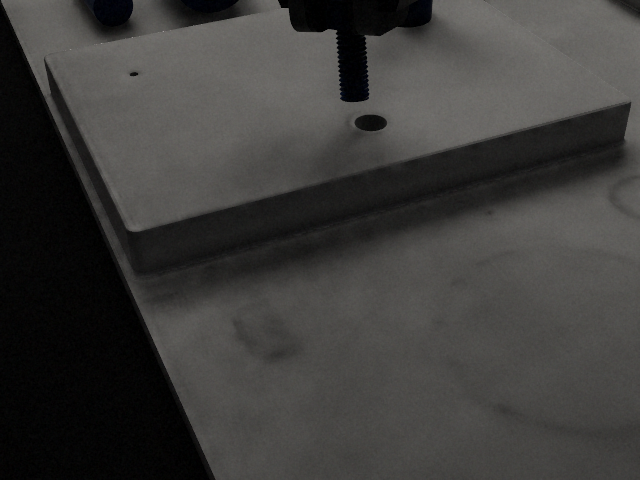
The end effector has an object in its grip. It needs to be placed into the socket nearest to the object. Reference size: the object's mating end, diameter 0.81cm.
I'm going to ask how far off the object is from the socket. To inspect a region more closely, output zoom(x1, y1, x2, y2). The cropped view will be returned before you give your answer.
zoom(280, 0, 440, 160)
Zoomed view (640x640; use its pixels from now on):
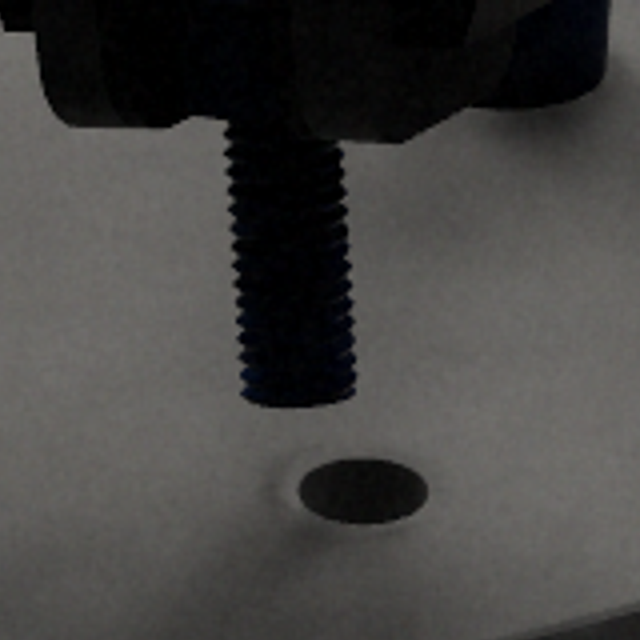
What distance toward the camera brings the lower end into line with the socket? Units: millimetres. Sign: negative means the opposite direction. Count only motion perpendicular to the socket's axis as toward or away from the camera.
0.6
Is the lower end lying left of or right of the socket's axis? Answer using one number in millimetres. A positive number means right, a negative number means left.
-4.5
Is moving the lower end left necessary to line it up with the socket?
No
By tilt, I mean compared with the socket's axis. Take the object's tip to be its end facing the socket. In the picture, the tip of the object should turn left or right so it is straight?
left
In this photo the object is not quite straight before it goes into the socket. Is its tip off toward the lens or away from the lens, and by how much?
Toward the lens, 15°
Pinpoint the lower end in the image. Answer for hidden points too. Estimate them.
[300, 395]
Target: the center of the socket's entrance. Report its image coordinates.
[363, 489]
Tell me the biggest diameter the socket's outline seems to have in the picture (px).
128
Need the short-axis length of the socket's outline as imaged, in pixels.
64
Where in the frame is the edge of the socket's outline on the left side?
[298, 489]
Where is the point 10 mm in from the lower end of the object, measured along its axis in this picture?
[290, 252]
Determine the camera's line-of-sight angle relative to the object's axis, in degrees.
76
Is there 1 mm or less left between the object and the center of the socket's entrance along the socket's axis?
No
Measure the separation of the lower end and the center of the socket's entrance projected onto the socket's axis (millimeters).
7.1
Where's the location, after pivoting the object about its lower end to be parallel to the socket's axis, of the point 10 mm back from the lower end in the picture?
[301, 264]
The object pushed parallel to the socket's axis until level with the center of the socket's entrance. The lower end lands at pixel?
[299, 484]
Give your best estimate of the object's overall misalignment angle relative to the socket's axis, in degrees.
15
